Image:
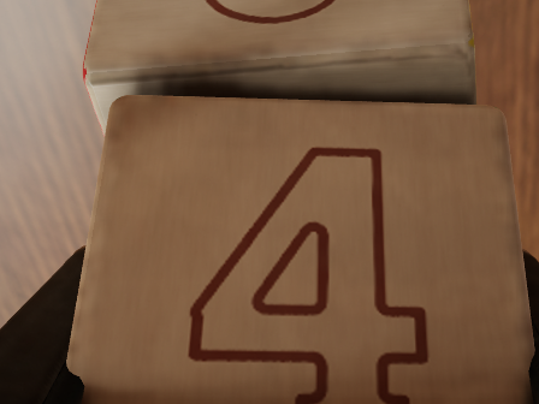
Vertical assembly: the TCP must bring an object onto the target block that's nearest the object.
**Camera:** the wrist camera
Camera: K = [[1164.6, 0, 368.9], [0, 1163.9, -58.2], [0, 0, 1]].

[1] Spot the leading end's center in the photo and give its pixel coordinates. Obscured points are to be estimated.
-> (304, 203)
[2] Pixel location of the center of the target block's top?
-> (299, 179)
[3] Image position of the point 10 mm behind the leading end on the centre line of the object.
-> (301, 315)
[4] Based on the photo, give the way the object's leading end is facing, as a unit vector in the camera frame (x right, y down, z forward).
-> [-0.02, -0.71, 0.70]
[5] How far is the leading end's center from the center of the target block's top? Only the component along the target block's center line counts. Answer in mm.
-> 1.4 mm
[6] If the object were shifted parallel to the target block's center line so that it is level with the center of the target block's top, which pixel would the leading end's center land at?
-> (304, 190)
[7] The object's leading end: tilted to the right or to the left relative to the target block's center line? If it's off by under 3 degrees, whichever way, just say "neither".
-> neither
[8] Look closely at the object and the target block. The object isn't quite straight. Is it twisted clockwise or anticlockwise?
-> clockwise
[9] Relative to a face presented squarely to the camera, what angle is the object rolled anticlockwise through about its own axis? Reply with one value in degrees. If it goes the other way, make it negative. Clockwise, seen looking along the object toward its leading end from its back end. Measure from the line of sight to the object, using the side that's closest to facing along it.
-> -1.2
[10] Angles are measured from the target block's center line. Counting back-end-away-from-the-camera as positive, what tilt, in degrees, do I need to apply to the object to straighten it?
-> -4.3 degrees
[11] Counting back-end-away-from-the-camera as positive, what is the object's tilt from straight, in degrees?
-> 4.3 degrees
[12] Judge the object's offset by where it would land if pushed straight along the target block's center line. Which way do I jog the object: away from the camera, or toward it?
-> toward
